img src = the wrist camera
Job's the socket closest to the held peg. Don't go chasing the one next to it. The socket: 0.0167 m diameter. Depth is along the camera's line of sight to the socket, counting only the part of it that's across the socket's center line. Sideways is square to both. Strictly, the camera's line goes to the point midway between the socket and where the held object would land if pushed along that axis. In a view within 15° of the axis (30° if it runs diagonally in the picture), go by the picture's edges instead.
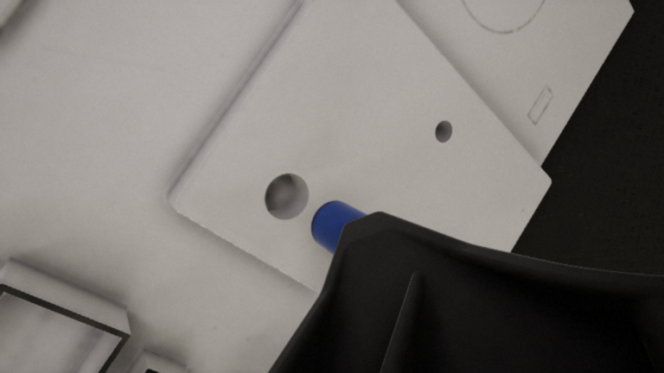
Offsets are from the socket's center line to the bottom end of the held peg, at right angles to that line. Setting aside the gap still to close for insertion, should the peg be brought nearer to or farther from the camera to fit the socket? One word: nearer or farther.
nearer
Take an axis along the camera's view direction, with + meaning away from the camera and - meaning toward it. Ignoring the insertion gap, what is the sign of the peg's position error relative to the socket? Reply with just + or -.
+
